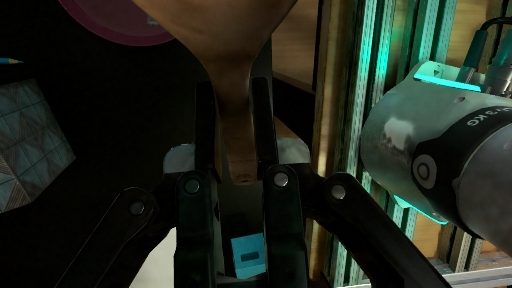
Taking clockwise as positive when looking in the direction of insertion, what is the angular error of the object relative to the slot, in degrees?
7°
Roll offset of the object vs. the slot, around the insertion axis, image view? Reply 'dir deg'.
cw 7
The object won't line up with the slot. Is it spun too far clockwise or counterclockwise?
It's spun 7° too far clockwise.
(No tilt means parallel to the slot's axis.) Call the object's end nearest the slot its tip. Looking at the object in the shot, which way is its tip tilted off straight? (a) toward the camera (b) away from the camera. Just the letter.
b
